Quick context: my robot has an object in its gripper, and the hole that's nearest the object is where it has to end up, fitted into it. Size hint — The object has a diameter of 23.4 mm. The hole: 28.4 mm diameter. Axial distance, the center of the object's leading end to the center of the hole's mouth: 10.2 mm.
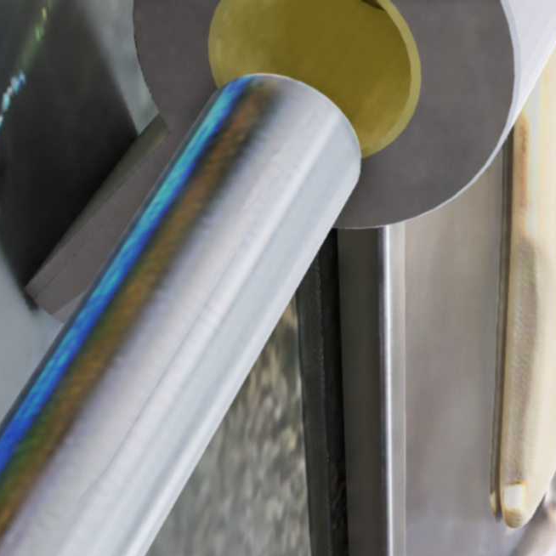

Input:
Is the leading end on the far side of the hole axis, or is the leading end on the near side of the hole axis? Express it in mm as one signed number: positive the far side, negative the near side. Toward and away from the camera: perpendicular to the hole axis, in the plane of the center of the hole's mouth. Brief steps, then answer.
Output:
Leading end at [282, 141], hole at [310, 68]
Gap along the axis ≈ 10.2 mm
Pushed straight in, it lands at [312, 97]
Its miss has a component of 22.9 px to the far side
Scale that way ≈ 5.98 px/mm
Offset = 22.9 / 5.98 = 3.8 mm
=> +3.8
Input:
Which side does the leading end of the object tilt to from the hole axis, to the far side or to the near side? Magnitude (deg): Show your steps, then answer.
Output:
Leading end at [282, 141]
50 mm back along its center line: [112, 422]
If it were straight, that would be at [112, 398]
The difference has a component of 22.9 px to the far side
At about 4.33 px/mm, that's 22.9 / 4.33 = 5.3 mm
Its back end leans asin(5.3 / 50) = 6° that way, so its leading end points to the near side
=> Near side, 6 deg
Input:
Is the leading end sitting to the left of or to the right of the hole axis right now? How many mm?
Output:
Right, 2.5 mm
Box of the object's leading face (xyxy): [206, 70, 363, 205]
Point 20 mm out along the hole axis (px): [249, 158]
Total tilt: 6 deg
